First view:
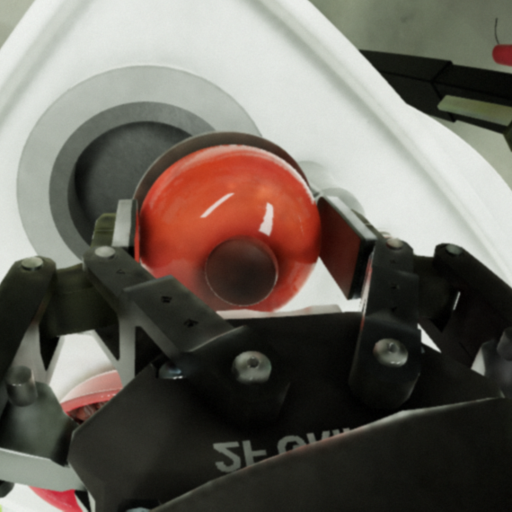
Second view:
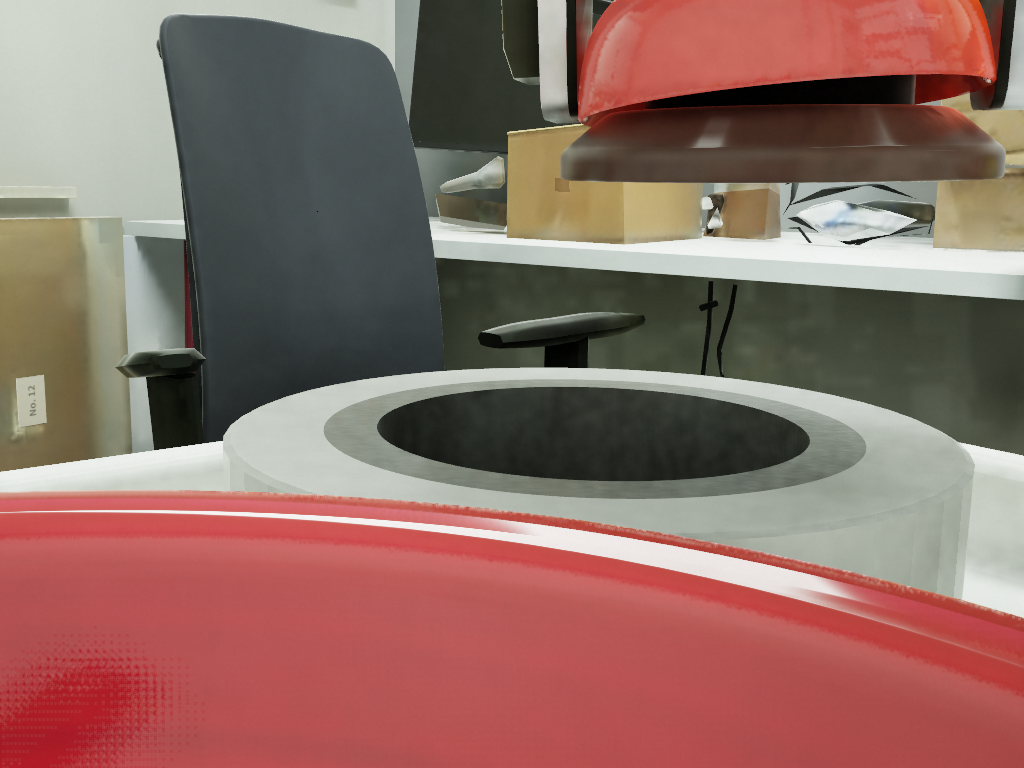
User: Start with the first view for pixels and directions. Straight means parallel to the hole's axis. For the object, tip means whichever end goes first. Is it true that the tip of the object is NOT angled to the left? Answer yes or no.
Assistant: yes

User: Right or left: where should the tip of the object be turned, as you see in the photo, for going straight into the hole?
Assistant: left

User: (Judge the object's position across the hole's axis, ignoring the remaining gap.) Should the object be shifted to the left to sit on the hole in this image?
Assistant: Yes
